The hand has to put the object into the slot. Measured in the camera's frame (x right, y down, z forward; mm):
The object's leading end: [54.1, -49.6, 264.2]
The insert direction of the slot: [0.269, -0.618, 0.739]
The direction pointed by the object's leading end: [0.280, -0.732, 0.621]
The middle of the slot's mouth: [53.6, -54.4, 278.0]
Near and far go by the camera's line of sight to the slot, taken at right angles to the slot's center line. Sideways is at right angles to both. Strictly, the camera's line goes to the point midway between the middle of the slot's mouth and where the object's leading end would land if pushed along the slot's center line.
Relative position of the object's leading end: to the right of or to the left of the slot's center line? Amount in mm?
3.6 mm right

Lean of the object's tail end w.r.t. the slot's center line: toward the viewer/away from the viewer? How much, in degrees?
9° away

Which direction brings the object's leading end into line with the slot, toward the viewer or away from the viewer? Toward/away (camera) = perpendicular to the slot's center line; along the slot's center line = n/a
Away
